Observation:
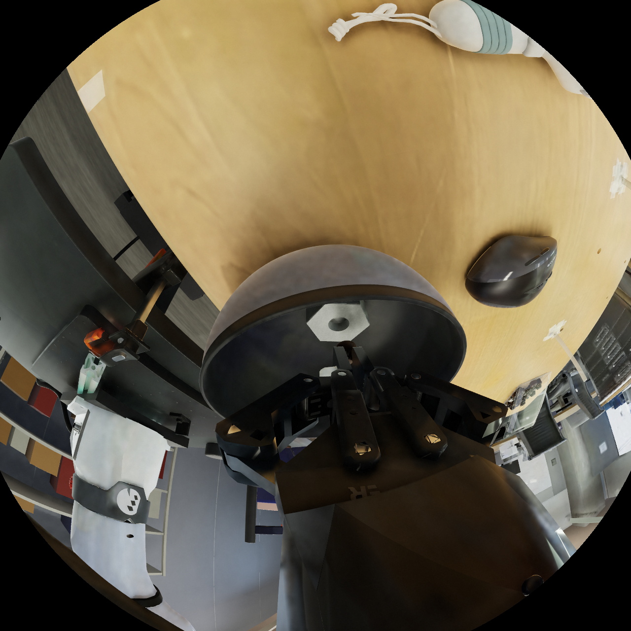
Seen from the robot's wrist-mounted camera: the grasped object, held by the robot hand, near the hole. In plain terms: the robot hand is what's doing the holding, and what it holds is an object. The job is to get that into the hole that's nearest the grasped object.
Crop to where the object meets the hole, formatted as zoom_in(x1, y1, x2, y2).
zoom_in(310, 290, 410, 390)
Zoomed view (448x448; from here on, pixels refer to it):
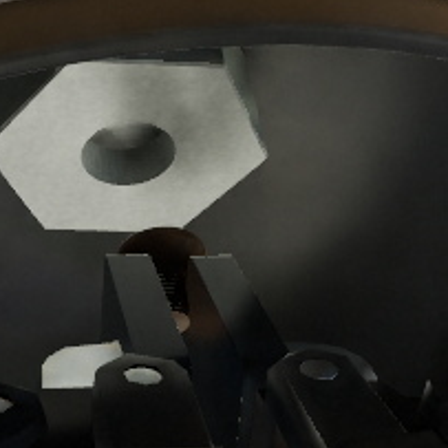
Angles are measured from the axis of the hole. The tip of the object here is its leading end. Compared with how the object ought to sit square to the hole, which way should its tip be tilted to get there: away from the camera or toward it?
Toward it
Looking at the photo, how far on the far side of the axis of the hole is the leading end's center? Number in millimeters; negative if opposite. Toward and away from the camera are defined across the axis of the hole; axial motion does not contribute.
+8
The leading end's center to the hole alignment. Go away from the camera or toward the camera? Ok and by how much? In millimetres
Toward, 8 mm
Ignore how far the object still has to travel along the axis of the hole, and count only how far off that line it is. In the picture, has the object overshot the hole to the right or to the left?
It has overshot to the right.
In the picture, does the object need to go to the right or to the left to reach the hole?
It needs to go to the left.
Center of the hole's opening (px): [128, 154]
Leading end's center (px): [159, 255]
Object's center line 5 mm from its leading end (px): [163, 279]
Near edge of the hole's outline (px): [124, 122]
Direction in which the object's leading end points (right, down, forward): [-0.02, -0.67, 0.74]
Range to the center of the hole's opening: 18.2 cm
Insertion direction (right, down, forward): [-0.02, -0.72, 0.69]
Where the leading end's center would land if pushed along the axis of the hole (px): [150, 184]
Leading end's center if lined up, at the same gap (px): [136, 227]
